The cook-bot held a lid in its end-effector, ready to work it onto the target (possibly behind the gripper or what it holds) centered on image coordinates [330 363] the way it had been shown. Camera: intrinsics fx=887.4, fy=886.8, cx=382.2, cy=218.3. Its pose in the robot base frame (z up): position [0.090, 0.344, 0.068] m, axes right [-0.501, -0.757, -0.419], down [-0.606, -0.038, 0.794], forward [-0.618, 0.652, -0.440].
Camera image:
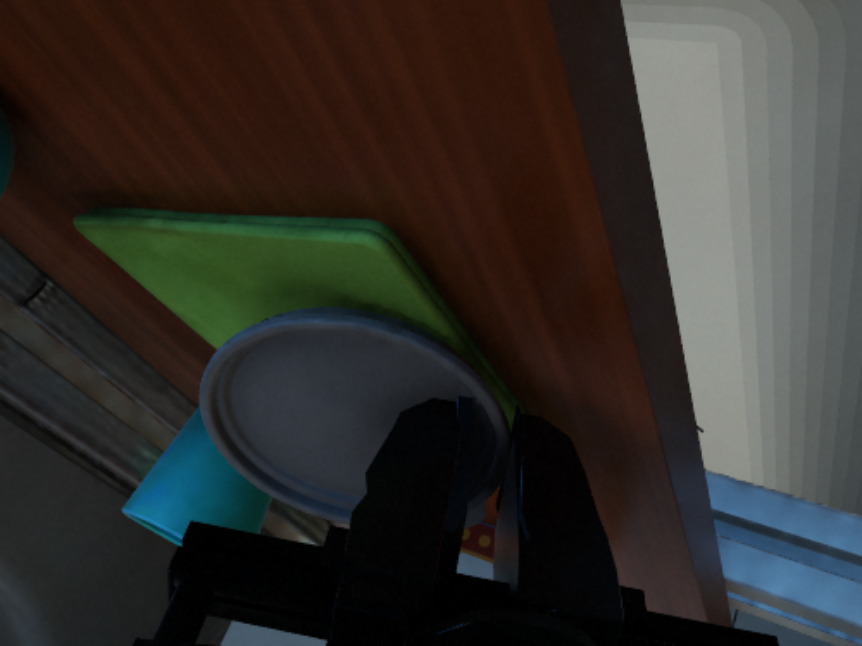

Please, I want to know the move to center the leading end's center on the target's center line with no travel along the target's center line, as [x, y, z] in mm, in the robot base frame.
[-10.2, 24.1, 0.0]
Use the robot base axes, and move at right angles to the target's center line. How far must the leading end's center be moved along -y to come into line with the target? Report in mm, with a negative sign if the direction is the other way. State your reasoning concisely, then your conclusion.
Move right ≈ -10.3 mm, along [-0.69, -0.72, 0.00]
Move to the far side ≈ 24.0 mm, along [-0.72, 0.69, 0.00]
y: -10.3 × -0.72 + 24.0 × 0.69 = 24.0 mm
Final answer: -24.0
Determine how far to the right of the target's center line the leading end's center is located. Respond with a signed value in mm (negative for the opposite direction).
10.3
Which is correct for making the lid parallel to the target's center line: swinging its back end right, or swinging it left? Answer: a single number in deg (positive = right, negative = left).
-8
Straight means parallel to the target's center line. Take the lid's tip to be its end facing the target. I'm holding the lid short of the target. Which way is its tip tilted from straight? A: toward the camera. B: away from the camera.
B
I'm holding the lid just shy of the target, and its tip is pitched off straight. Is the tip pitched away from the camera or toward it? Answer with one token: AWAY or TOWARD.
AWAY
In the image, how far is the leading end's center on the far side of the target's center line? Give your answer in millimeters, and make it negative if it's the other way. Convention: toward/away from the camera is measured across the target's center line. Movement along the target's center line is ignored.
-24.0
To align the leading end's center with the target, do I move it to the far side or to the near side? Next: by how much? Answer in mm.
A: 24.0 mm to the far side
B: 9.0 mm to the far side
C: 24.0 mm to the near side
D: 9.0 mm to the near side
A
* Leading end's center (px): (357, 410)
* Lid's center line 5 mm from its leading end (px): (352, 429)
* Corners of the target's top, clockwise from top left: (56, 217), (369, 240), (599, 507), (308, 427)
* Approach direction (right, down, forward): [0.42, -0.79, 0.44]
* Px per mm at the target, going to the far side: 1.2
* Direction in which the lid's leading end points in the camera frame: [0.19, -0.61, 0.77]
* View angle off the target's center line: 74 deg
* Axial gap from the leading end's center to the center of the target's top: 13.5 mm
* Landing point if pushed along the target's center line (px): (384, 355)
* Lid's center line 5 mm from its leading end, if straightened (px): (347, 432)
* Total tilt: 26 deg
